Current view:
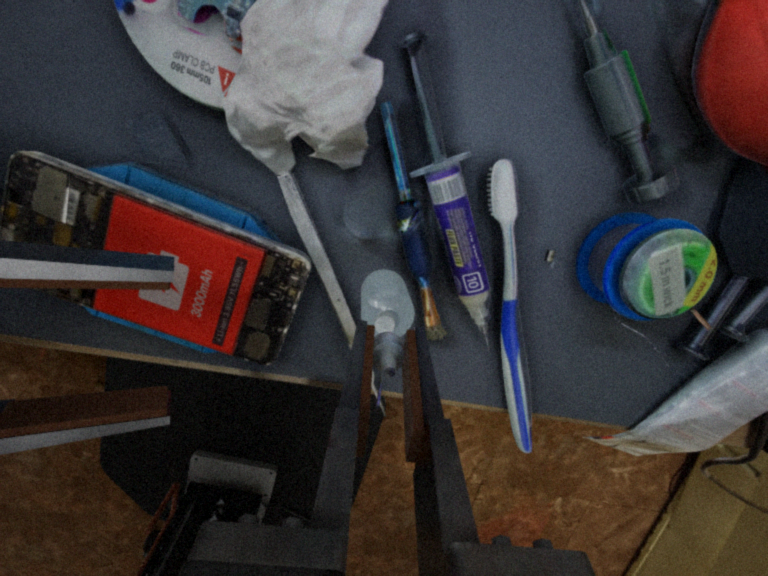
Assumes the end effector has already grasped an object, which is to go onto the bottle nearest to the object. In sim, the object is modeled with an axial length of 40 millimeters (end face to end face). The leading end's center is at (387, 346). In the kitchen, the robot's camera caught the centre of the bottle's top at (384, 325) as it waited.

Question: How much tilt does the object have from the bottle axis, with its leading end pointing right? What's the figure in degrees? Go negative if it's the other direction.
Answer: 1
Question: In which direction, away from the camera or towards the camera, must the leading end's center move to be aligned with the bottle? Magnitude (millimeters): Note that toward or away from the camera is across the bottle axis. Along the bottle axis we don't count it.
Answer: Away, 3.3 mm
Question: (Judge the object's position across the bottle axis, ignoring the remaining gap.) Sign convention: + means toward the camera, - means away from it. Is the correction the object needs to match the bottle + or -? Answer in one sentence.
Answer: The correction is -.
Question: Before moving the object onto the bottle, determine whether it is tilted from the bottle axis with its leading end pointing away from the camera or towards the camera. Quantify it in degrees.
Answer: Away, 1°
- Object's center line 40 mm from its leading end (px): (392, 408)
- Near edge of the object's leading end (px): (385, 331)
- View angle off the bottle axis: 25°
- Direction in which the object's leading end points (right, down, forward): [-0.03, -0.31, 0.95]
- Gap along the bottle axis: 27.3 mm
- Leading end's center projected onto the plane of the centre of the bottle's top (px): (383, 319)
